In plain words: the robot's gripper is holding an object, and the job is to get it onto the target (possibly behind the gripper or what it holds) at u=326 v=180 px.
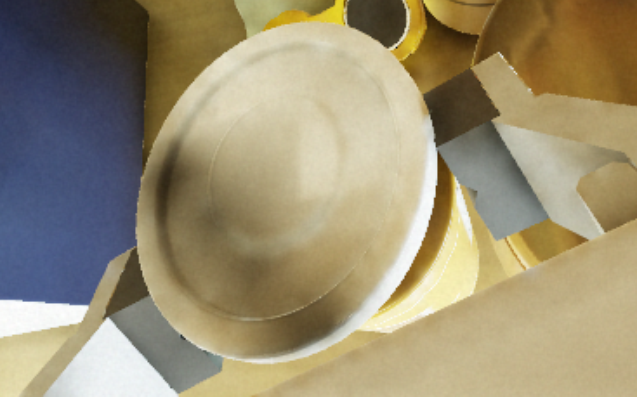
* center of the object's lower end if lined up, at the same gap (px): [284, 143]
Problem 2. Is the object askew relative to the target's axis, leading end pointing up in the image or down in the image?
down
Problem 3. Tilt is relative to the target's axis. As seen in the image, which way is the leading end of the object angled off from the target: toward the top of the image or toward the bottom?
bottom
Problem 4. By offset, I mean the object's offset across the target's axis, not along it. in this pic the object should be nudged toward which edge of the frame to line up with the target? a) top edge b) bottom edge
a
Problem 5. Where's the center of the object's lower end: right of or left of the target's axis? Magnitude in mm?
left, 0.5 mm
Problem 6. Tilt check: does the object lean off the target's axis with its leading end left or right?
right
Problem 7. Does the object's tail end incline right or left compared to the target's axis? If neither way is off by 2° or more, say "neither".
left
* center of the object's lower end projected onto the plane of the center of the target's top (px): [324, 204]
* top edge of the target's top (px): [323, 65]
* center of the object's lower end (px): [281, 171]
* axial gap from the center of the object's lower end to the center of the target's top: 25.4 mm
